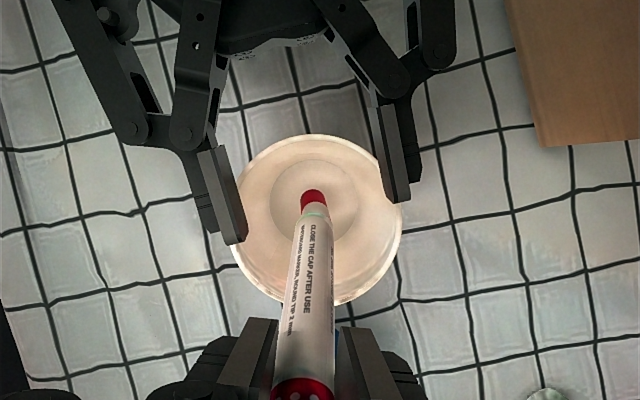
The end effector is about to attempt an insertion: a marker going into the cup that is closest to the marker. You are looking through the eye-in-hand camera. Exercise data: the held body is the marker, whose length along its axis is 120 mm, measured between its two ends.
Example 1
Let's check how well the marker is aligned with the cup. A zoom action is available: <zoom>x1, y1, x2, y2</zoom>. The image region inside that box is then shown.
<zoom>200, 40, 560, 400</zoom>
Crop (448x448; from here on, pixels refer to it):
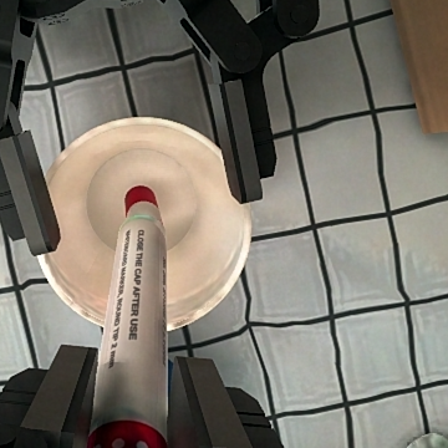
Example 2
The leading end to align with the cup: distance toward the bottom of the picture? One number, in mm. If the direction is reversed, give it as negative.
4.7
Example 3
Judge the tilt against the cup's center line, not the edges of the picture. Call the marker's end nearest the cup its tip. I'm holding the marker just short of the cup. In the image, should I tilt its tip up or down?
Down
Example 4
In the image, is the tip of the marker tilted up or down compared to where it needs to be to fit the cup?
up
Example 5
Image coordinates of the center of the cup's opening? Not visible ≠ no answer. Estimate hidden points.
(142, 228)
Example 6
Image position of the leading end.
(143, 215)
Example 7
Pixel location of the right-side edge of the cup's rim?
(245, 228)
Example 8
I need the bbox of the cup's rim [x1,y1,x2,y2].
[41, 127, 243, 326]
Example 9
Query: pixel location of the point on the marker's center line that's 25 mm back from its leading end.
(141, 254)
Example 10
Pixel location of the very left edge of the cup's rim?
(40, 228)
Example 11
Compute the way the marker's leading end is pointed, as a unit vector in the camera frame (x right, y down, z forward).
[0.03, -0.43, 0.90]
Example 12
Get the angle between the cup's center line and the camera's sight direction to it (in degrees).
8
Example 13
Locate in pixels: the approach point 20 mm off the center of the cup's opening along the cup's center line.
(143, 237)
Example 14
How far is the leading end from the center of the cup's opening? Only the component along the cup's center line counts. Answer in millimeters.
Hard to tell when looking along the axis: roughly 0 to 11 mm. A side view would settle it.
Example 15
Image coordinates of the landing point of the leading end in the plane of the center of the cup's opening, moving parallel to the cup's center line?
(143, 214)
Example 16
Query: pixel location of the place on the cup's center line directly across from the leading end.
(142, 229)
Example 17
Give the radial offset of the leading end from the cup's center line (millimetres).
4.7
